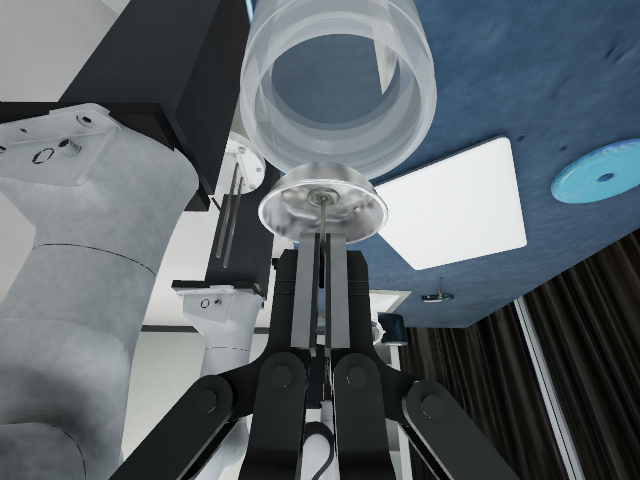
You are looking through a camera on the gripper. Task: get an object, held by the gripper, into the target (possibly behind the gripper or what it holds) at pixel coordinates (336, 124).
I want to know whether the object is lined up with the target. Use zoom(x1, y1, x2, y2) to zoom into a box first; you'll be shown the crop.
zoom(160, 0, 550, 390)
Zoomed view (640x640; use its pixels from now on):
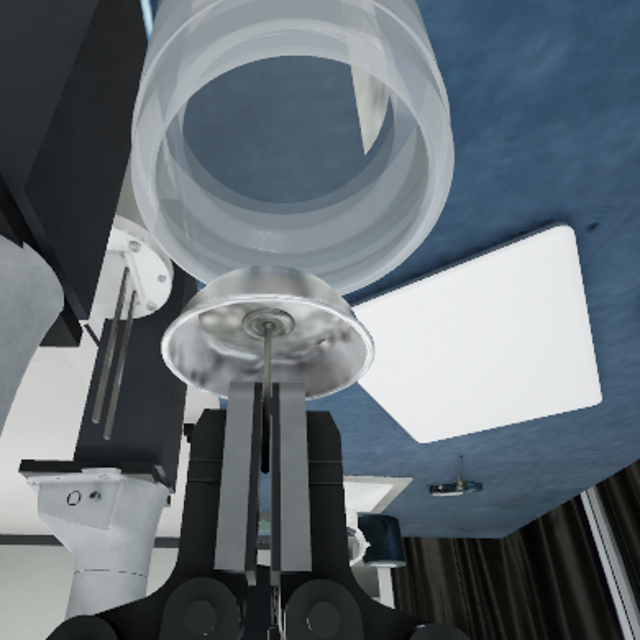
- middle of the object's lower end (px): x=268, y=306
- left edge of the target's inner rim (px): x=155, y=205
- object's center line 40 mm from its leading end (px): x=265, y=468
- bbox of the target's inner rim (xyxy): [153, 57, 430, 294]
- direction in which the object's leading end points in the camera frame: [0.02, -0.90, 0.44]
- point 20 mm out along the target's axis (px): x=290, y=279
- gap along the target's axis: 5 mm
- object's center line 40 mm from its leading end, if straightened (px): x=266, y=464
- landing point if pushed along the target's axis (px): x=269, y=290
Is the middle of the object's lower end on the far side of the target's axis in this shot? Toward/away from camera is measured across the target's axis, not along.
yes
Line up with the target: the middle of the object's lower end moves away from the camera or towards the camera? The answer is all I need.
towards
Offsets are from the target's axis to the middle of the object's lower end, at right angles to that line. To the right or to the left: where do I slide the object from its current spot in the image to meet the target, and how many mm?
To the right, 4 mm
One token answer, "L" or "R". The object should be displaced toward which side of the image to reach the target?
R
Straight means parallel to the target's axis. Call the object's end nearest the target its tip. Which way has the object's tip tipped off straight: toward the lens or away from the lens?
Toward the lens, by 4°.
